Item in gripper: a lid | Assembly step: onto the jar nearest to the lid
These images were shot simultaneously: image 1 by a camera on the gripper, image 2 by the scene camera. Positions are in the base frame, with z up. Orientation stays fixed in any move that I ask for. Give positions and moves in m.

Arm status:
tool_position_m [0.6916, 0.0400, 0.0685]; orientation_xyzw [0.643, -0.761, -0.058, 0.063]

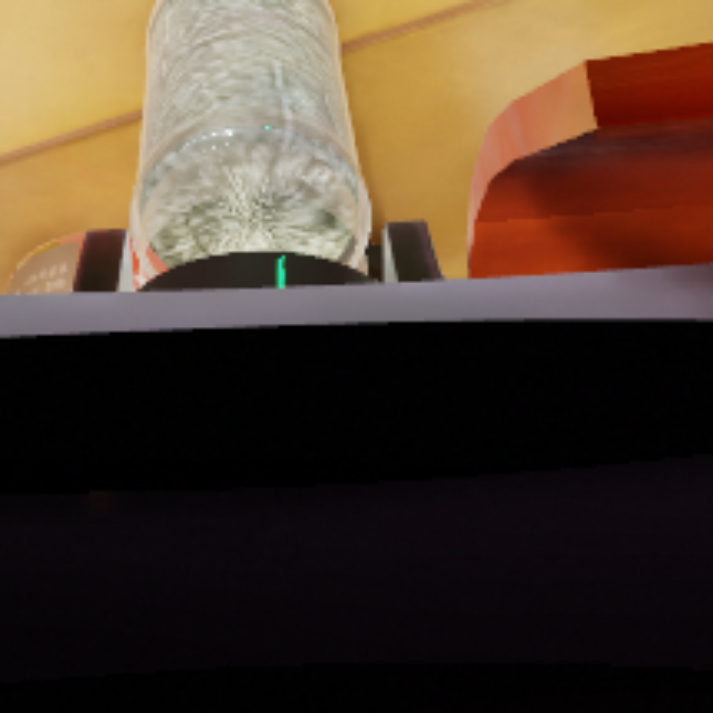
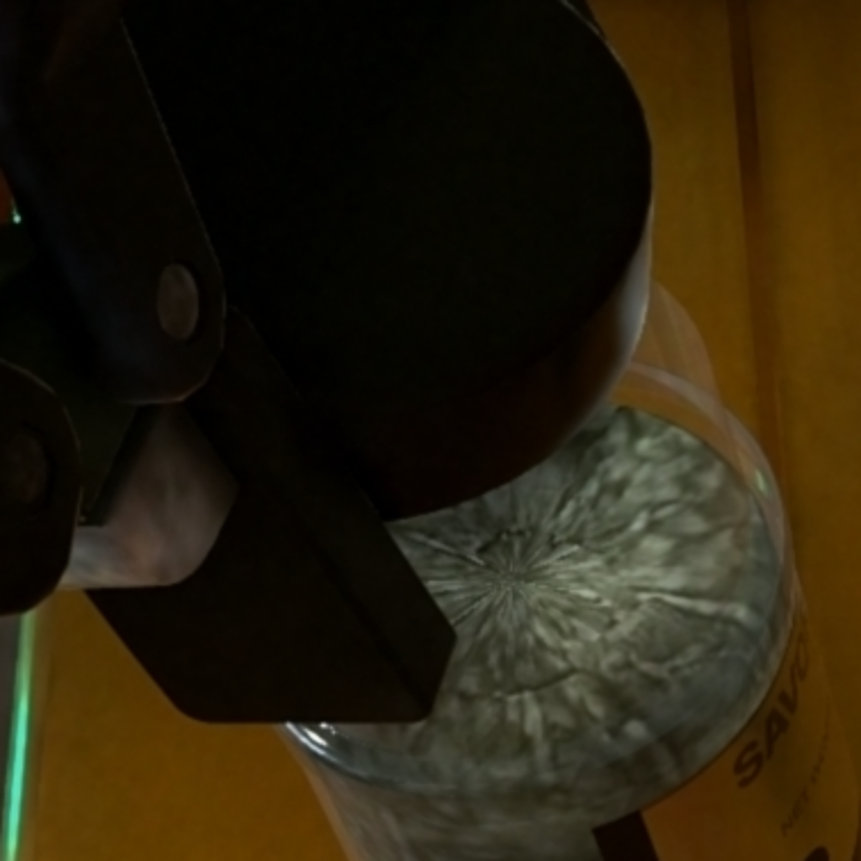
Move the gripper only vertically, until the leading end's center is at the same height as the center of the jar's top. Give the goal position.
[0.6916, 0.0400, 0.0372]
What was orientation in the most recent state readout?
[0.643, -0.761, -0.058, 0.063]
